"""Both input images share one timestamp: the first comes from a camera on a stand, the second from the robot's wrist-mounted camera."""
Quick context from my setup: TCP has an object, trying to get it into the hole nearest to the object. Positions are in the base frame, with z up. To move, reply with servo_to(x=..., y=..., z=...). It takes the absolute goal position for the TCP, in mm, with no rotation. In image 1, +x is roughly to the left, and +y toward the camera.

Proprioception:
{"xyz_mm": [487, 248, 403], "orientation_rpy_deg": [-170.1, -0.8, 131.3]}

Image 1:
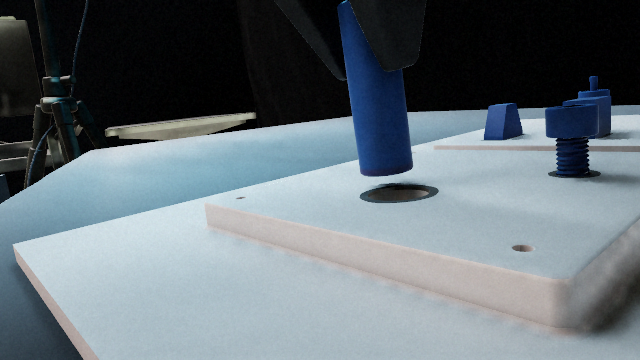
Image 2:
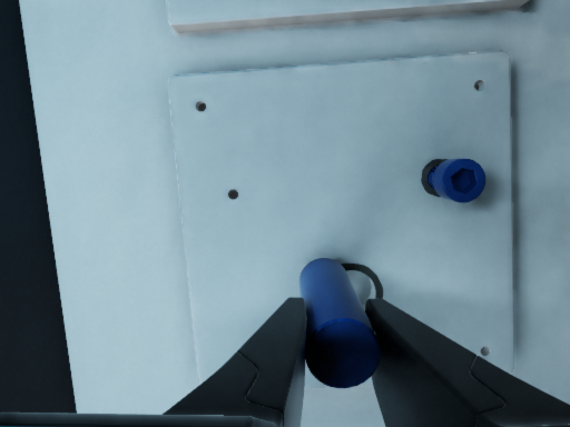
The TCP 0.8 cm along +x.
servo_to(x=495, y=248, z=403)
